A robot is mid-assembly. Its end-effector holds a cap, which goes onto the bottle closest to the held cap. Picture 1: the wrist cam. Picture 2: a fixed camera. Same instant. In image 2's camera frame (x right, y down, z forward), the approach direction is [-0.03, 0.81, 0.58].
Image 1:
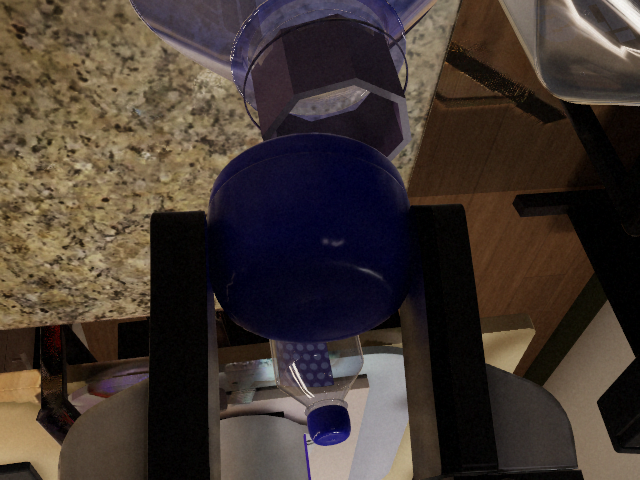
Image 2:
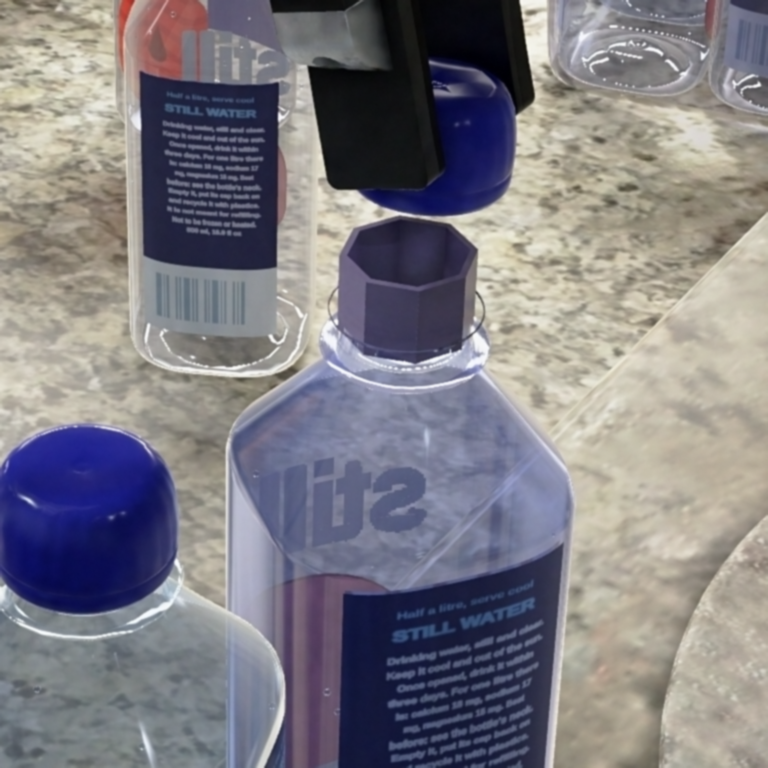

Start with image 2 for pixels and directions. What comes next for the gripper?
Swing the cap's rear end 6 degrees nearer to the camera, pivoting on its leading end. Shift the cap 3.1 mm to the left and 6.6 mm nearer to the camera. Then push it straight on.
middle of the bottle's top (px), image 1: [338, 138]
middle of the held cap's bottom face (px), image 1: [307, 195]
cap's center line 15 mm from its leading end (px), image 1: [312, 273]
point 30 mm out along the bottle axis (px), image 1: [375, 282]
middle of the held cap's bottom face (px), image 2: [428, 182]
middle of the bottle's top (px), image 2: [408, 252]
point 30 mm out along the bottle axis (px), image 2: [414, 115]
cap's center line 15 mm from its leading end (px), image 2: [433, 109]
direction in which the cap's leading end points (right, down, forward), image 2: [-0.06, 0.87, 0.50]
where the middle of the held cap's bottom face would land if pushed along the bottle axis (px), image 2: [425, 234]
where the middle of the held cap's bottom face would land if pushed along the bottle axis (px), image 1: [296, 143]
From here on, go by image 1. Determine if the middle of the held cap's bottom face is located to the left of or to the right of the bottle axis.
left
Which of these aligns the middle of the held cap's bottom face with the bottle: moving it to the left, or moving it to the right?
right
